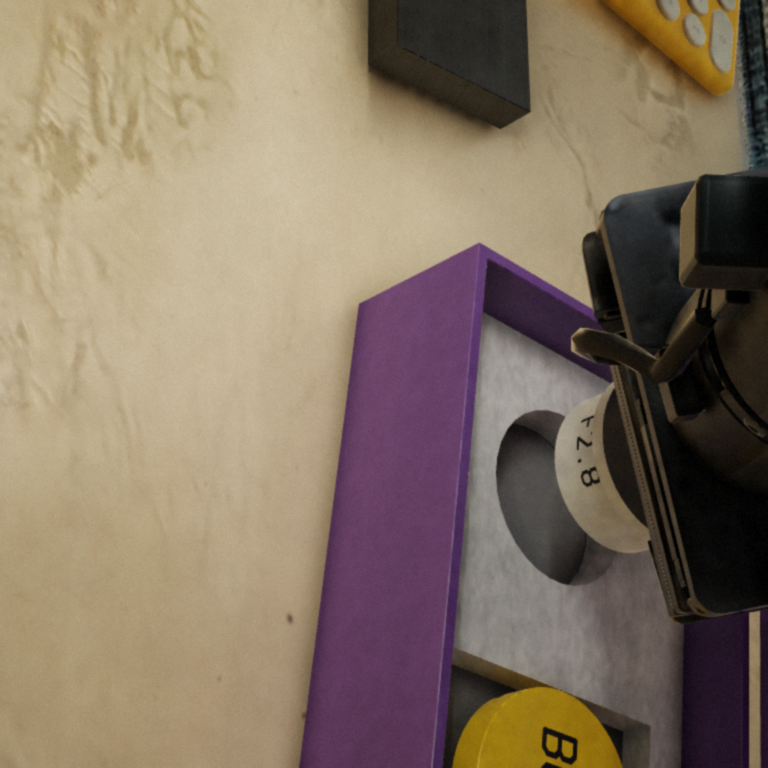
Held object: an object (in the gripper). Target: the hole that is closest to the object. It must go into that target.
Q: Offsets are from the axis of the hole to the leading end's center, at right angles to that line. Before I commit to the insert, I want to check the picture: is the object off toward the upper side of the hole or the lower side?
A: It's off toward the upper side in the picture.
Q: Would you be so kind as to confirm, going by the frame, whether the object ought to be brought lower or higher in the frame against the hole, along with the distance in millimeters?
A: Lower, 1.0 mm
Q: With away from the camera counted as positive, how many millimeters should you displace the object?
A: 4.4 mm
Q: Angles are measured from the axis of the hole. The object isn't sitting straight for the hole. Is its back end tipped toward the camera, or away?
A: Toward
